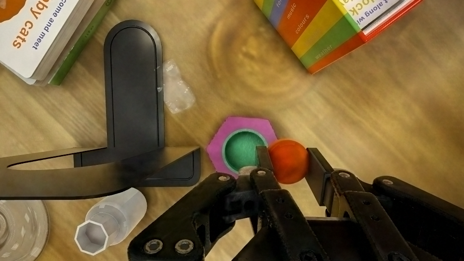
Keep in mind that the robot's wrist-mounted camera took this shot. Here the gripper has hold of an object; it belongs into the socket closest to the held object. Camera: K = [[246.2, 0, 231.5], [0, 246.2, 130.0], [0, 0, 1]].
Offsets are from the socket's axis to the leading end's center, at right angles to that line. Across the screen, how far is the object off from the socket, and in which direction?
26.4 mm to the right
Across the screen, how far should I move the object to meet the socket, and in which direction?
26.4 mm to the left
